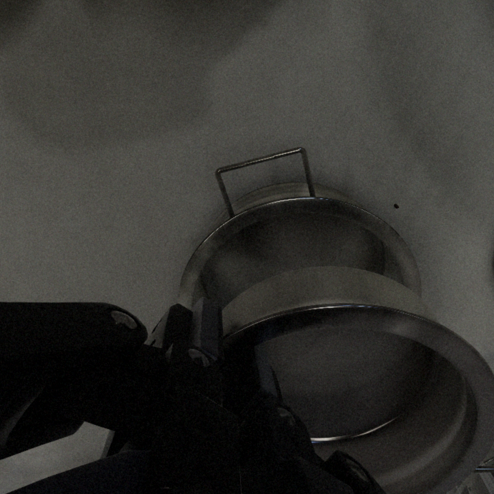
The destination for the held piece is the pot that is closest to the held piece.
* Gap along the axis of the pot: 26.7 mm
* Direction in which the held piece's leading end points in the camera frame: [0.02, -0.50, 0.86]
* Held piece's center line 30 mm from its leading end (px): (331, 435)
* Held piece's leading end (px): (321, 362)
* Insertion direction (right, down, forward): [-0.02, -0.46, 0.89]
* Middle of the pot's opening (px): (299, 310)
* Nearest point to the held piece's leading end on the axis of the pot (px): (307, 355)
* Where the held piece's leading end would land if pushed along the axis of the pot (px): (311, 317)
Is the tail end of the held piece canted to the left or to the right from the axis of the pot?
Left
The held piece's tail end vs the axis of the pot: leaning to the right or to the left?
Left
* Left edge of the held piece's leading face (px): (207, 378)
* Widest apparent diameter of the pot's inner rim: 215 px
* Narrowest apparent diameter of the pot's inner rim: 174 px
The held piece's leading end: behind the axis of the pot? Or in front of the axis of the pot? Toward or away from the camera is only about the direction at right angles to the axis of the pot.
Behind
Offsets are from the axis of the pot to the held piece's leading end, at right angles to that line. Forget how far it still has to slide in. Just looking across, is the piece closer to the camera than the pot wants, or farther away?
farther away
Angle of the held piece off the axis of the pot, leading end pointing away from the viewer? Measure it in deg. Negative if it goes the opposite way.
-2.2
